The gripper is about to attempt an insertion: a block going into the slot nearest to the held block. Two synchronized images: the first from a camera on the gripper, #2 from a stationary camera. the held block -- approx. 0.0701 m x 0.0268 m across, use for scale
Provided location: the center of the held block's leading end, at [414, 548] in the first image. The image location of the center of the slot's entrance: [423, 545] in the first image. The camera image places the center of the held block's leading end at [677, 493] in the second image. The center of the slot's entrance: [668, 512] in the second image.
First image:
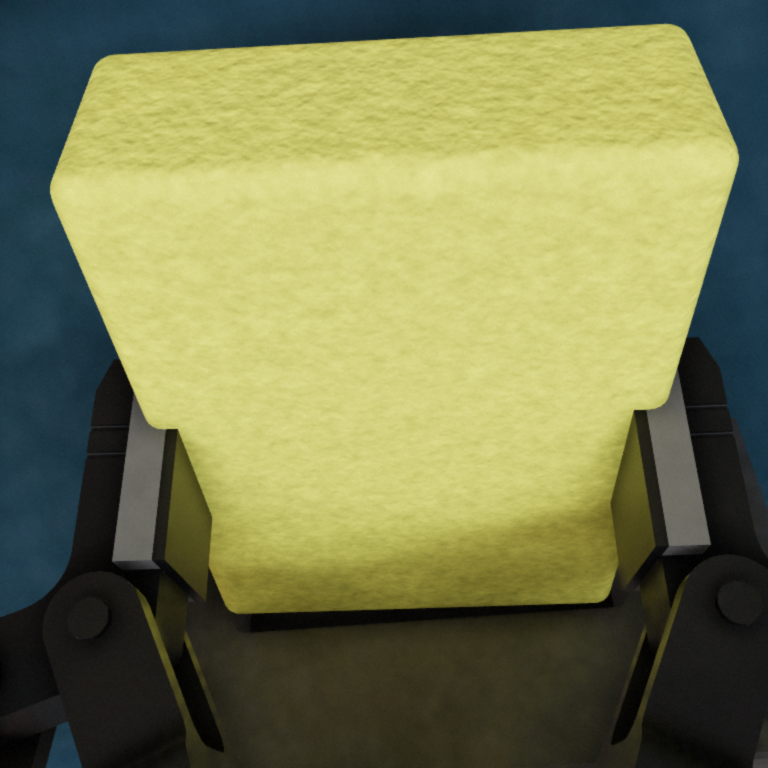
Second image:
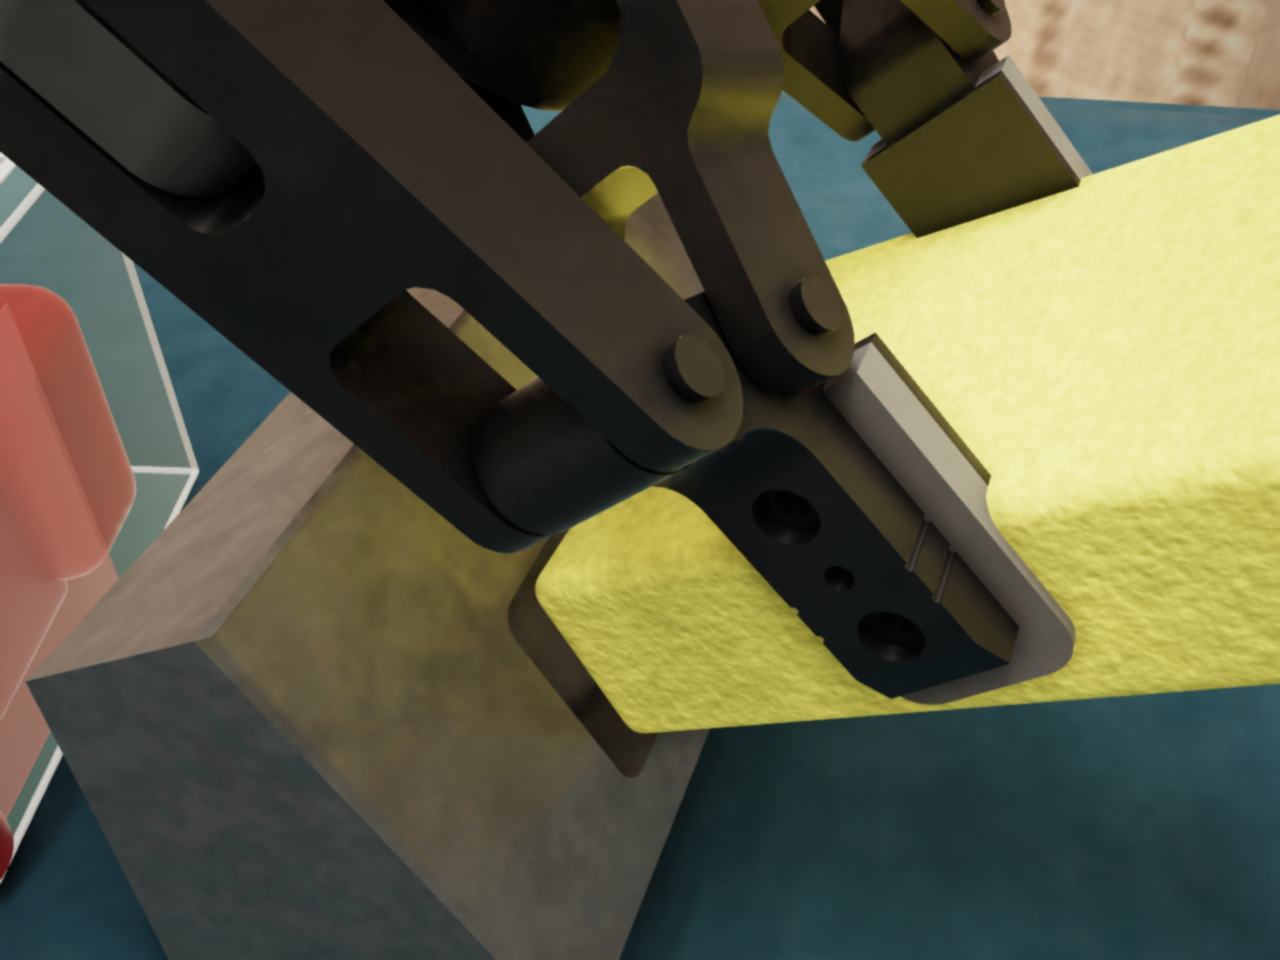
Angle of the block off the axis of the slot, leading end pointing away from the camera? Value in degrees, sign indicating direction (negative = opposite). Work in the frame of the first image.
-1
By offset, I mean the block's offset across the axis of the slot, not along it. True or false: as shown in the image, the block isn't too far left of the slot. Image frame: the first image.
False
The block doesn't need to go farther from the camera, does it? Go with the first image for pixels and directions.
Yes, it does.
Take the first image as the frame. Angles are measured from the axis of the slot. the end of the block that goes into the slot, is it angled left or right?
left
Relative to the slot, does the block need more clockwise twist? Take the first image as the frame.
No.
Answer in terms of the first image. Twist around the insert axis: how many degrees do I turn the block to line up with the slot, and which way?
2°, counterclockwise
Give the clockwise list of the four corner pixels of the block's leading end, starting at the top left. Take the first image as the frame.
[241, 497], [586, 485], [608, 606], [227, 617]
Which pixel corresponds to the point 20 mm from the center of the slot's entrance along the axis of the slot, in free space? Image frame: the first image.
[417, 490]
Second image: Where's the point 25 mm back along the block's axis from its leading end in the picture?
[830, 460]
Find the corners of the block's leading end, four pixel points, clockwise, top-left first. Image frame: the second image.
[716, 292], [789, 423], [627, 740], [520, 591]
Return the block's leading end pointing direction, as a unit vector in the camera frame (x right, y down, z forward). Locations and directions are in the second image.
[-0.79, 0.18, 0.59]
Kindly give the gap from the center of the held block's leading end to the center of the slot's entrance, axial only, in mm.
1.9 mm
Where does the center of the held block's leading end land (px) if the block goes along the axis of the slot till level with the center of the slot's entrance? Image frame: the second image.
[666, 496]
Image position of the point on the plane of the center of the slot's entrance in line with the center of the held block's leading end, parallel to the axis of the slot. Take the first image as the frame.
[415, 553]
